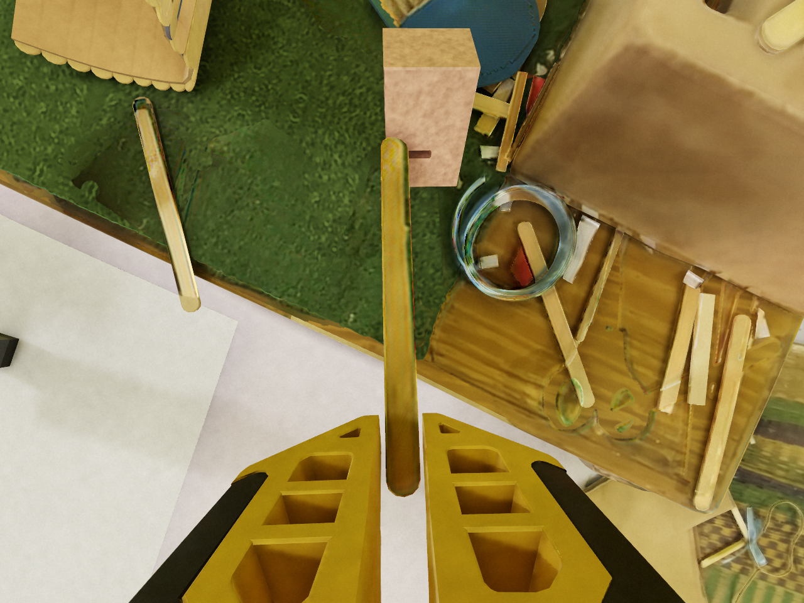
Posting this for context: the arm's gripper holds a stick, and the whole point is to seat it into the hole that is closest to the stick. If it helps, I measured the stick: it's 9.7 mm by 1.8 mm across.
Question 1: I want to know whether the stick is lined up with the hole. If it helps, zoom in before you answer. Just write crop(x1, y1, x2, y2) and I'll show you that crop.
crop(270, 60, 450, 240)
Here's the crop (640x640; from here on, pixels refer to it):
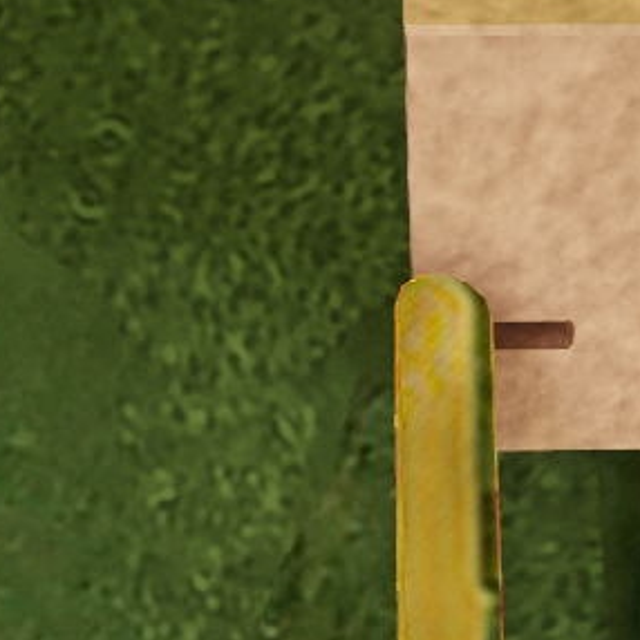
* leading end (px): (442, 277)
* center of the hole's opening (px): (520, 335)
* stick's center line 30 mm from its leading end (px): (449, 556)
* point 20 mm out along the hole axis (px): (533, 470)
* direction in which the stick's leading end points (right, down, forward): [-0.03, -0.97, 0.23]
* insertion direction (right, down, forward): [-0.04, -0.88, 0.48]
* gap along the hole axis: 3 mm
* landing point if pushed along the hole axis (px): (441, 259)
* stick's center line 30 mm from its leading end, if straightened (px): (452, 499)
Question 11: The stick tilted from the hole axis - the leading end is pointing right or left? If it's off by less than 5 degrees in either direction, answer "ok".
ok
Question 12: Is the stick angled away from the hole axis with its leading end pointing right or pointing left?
right
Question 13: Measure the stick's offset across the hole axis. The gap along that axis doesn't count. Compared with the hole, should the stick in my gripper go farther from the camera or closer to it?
It should go farther from the camera.
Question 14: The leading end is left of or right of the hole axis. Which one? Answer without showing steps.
left
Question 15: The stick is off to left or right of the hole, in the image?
Left
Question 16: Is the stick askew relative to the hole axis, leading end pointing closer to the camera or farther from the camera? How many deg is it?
closer, 16 degrees
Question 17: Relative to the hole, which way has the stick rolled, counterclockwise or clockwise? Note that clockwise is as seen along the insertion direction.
clockwise
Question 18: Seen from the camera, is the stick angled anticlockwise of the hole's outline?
No
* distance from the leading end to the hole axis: 12 mm
